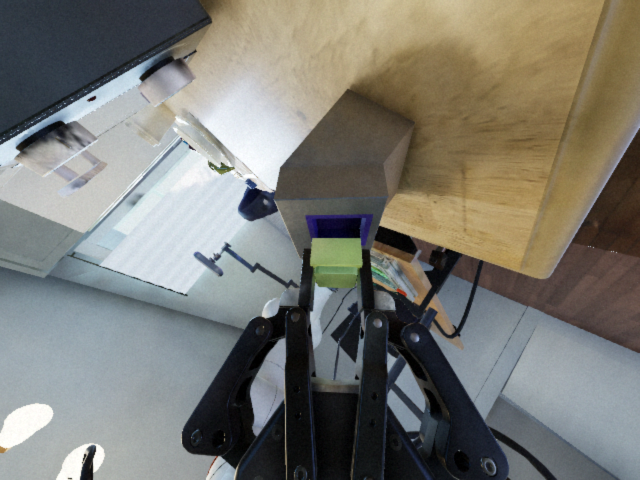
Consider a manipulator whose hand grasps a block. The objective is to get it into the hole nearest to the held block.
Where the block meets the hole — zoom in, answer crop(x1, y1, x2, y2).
crop(290, 180, 410, 300)
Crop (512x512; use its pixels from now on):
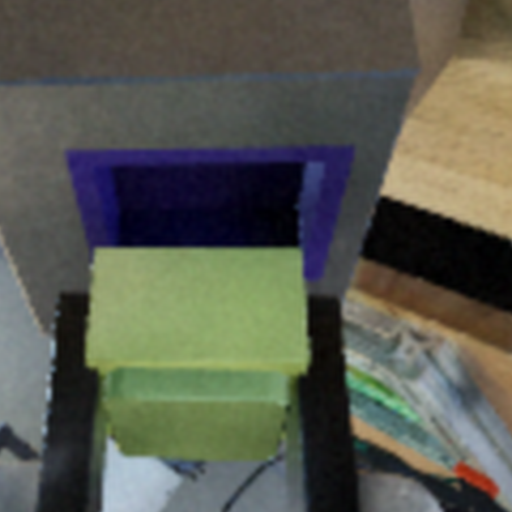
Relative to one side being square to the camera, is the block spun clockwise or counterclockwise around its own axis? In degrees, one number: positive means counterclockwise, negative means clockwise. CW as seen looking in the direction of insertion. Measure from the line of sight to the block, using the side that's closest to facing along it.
0
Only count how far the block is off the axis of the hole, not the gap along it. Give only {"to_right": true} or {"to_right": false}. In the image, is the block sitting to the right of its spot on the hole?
{"to_right": false}
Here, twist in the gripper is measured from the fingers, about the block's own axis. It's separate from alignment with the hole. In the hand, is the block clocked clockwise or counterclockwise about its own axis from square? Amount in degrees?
Counterclockwise, 1°
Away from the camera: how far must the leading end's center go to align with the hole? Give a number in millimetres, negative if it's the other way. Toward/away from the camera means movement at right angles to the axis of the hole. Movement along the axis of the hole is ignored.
-2
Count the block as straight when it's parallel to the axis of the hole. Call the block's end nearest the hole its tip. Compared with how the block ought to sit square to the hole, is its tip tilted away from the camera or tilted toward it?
Away from the camera
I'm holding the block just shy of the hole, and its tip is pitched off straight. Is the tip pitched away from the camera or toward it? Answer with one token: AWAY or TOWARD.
AWAY
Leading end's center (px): (197, 297)
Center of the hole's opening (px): (207, 223)
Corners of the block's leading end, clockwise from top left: (94, 246), (302, 247), (283, 340), (112, 338)
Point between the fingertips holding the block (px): (197, 316)
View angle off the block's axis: 61°
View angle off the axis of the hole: 59°
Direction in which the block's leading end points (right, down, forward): [0.05, -0.85, 0.53]
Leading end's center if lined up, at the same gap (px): (208, 292)
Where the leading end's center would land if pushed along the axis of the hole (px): (197, 228)
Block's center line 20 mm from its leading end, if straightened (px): (197, 411)
